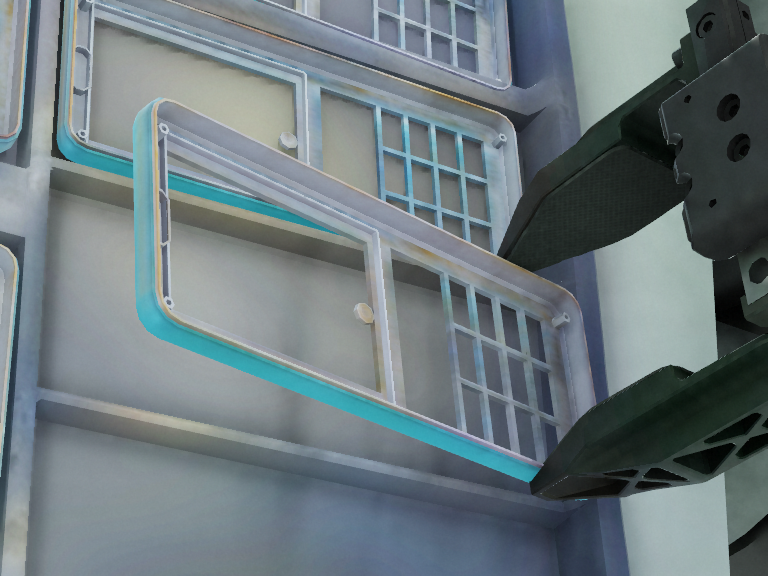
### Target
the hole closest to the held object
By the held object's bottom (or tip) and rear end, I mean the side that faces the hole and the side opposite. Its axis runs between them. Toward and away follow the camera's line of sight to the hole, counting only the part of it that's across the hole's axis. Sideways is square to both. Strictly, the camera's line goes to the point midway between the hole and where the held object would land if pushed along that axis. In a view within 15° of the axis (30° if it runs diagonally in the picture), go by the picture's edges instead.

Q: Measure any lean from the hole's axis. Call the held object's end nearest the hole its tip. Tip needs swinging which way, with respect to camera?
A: Away from the camera.
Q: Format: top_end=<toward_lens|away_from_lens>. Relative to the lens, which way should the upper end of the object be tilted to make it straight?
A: top_end=toward_lens
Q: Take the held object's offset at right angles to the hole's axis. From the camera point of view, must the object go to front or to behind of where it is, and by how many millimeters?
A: To behind, 18 mm
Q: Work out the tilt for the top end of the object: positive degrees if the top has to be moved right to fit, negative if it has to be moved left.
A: -9°
